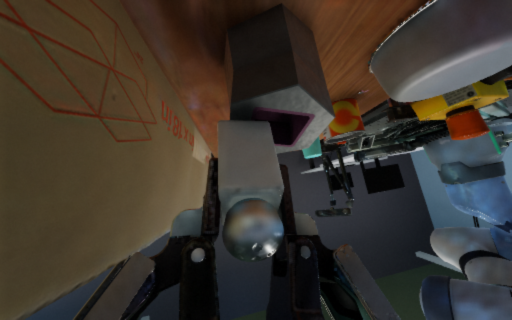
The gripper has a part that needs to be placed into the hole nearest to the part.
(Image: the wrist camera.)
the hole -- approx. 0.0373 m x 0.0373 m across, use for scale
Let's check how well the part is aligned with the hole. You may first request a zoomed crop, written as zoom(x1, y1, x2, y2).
zoom(160, 70, 370, 280)
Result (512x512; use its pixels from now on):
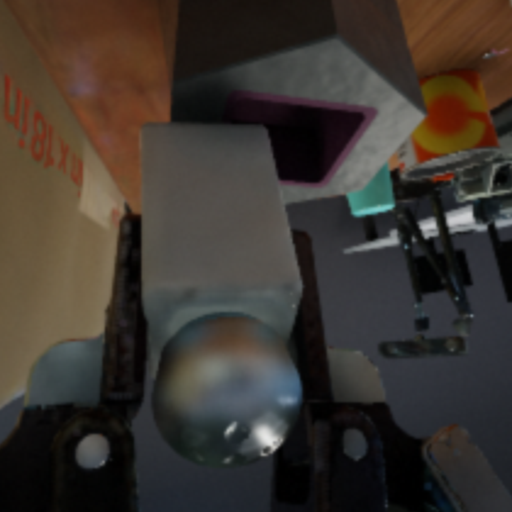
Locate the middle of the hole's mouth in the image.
[285, 147]
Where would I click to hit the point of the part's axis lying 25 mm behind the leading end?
[208, 230]
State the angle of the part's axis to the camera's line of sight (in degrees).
33
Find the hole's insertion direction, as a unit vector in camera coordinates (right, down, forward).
[-0.01, -0.89, 0.46]
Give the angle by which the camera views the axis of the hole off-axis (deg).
53
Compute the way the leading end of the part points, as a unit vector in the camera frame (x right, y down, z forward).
[-0.12, -0.63, 0.77]
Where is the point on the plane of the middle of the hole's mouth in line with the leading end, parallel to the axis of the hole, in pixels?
[203, 147]
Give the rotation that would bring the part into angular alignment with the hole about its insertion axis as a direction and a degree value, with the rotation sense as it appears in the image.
clockwise 4 deg
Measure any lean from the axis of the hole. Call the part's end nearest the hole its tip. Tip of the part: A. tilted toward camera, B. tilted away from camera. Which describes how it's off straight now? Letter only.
B
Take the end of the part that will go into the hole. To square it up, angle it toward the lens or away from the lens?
Toward the lens
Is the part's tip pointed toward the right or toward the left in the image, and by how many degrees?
Toward the left, 7°
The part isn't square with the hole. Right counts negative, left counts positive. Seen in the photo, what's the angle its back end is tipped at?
-7°
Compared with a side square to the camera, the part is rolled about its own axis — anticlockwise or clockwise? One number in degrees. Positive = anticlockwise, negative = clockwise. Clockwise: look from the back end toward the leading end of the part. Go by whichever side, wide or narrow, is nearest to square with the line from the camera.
-7
